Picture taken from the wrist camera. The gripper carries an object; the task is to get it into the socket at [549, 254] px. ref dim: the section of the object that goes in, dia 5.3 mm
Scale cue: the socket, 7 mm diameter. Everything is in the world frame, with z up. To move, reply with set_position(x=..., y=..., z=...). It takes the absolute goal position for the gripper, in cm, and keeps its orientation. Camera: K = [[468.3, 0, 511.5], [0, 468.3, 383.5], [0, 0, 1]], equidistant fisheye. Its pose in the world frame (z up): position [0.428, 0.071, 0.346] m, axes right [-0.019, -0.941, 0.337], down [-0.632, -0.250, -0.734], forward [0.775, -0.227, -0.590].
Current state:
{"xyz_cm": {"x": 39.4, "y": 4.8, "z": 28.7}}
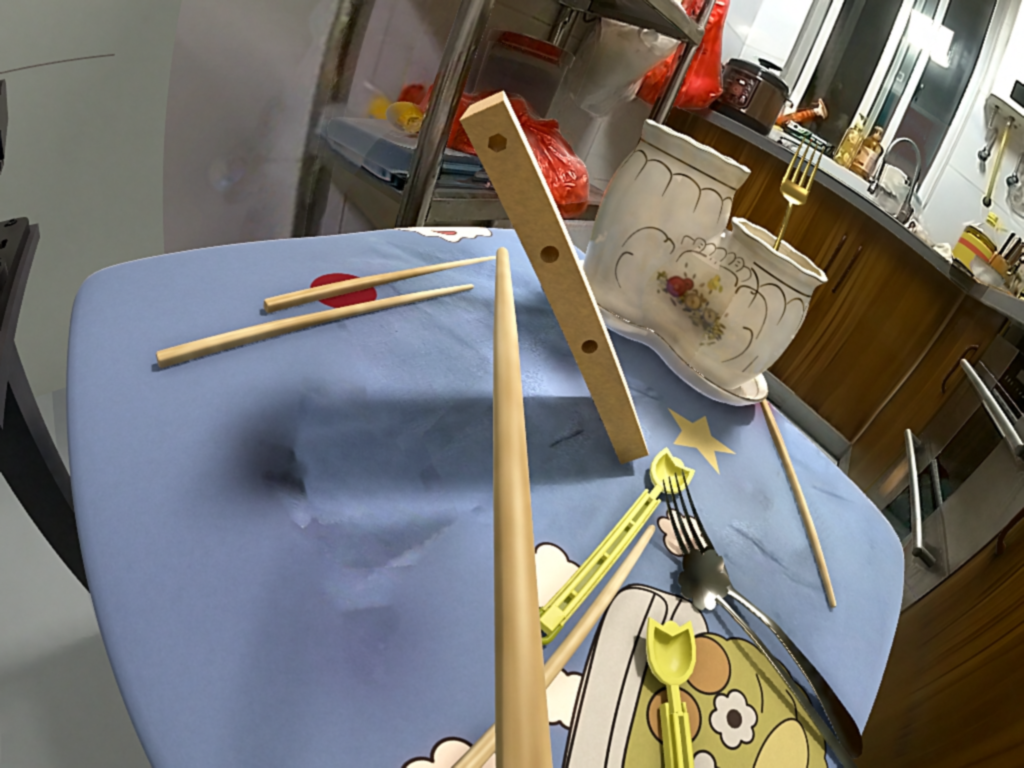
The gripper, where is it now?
{"x": 39.4, "y": 4.8, "z": 28.7}
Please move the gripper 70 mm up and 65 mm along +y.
set_position(x=39.4, y=11.3, z=35.7)
